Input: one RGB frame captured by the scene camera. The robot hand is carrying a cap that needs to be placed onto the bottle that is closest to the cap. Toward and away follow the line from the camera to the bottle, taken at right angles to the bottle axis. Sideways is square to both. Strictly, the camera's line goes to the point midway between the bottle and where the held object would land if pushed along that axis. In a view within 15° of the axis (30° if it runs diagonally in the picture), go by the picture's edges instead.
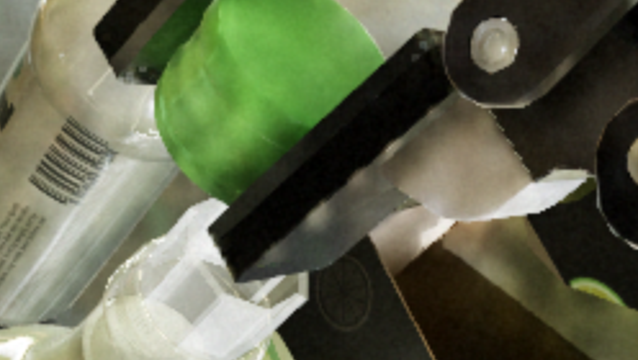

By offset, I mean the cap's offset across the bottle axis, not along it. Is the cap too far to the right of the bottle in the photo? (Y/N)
N
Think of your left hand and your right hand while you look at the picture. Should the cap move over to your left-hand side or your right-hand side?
It should move over to the right-hand side.
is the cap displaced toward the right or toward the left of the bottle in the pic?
toward the left
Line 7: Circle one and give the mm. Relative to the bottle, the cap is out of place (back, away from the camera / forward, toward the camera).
Back, away from the camera, 1.7 mm
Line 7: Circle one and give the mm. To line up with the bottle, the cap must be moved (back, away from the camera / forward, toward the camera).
Forward, toward the camera, 1.7 mm
